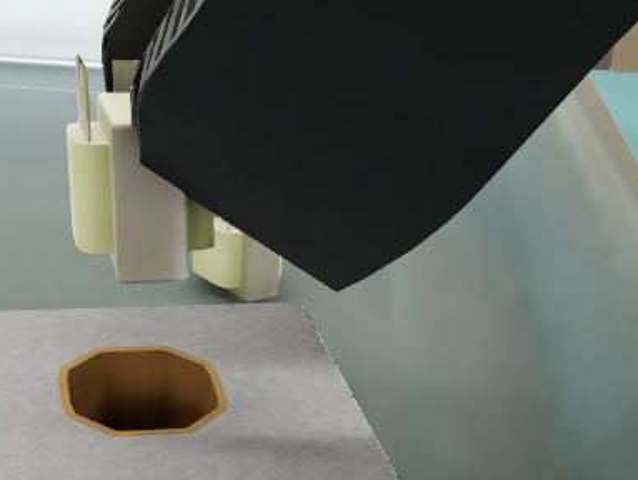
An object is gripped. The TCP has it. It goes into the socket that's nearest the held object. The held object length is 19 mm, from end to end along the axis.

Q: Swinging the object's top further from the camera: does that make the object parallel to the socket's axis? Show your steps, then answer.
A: Leading end at (143, 260)
10 mm back along its center line: (139, 156)
If it were straight, that would be at (142, 158)
The difference has a component of 2.6 px further from the camera
At about 2.99 px/mm, that's 2.6 / 2.99 = 0.9 mm
Its top leans asin(0.9 / 10) = 5° that way, so its leading end points nearer to the camera
Answer: No
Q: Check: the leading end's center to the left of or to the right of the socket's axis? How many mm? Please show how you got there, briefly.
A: Leading end at (143, 260), socket at (141, 388)
Gap along the axis ≈ 14.6 mm
Pushed straight in, it lands at (145, 394)
Its miss has a component of 3.8 px to the right
Scale that way ≈ 9.52 px/mm
Offset = 3.8 / 9.52 = 0.4 mm
Answer: Right, 0.4 mm
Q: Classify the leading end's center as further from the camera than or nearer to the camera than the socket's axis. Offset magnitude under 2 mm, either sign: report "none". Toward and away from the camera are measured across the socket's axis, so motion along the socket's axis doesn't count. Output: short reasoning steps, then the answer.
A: Leading end at (143, 260), socket at (141, 388)
Gap along the axis ≈ 14.6 mm
Pushed straight in, it lands at (145, 394)
Its miss has a component of 6.2 px nearer to the camera
Scale that way ≈ 4.06 px/mm
Offset = 6.2 / 4.06 = 1.5 mm
Answer: none
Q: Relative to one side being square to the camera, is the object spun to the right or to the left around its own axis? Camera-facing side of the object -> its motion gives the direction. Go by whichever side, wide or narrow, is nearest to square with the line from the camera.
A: Right
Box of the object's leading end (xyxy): [102, 237, 189, 286]
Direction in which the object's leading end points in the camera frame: [-0.02, 0.88, 0.48]
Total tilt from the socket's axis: 5°
